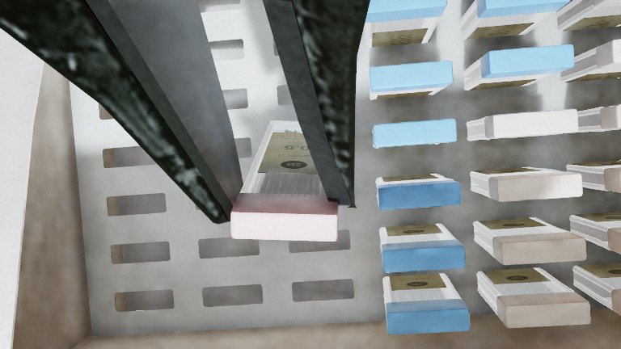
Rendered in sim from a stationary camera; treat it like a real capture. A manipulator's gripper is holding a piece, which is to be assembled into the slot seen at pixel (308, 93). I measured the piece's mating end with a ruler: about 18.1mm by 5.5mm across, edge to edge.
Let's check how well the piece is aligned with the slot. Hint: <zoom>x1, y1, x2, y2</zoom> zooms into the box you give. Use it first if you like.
<zoom>210, 40, 390, 220</zoom>
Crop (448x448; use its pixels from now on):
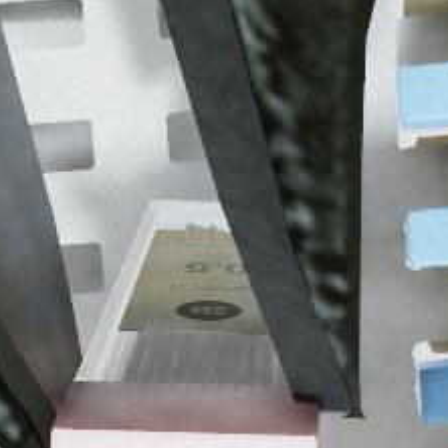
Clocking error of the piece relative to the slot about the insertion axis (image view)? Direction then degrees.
CW 6 deg
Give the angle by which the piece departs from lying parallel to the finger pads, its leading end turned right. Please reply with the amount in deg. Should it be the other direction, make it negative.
-2
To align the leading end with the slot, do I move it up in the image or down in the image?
up
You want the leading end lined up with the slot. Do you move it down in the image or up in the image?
up
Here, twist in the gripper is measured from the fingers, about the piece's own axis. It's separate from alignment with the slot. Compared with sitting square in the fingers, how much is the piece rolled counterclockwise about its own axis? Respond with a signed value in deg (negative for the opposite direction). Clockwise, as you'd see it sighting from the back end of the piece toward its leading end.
-12
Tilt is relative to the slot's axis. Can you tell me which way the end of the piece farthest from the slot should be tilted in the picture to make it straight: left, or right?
Left
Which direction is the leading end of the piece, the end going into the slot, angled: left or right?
left
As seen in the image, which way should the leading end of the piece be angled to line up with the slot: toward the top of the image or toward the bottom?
bottom
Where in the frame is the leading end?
(231, 224)
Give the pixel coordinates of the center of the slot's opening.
(244, 131)
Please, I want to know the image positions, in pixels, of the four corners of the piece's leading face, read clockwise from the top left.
(149, 198), (315, 202), (313, 250), (149, 246)
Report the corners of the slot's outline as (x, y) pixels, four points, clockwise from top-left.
(164, 111), (320, 98), (324, 151), (168, 164)
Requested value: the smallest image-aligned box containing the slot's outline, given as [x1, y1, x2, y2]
[164, 98, 324, 164]
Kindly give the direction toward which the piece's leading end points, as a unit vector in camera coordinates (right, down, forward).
[0.03, -0.29, 0.96]
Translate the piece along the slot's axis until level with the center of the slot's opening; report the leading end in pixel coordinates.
(237, 226)
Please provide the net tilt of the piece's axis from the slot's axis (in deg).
15 degrees
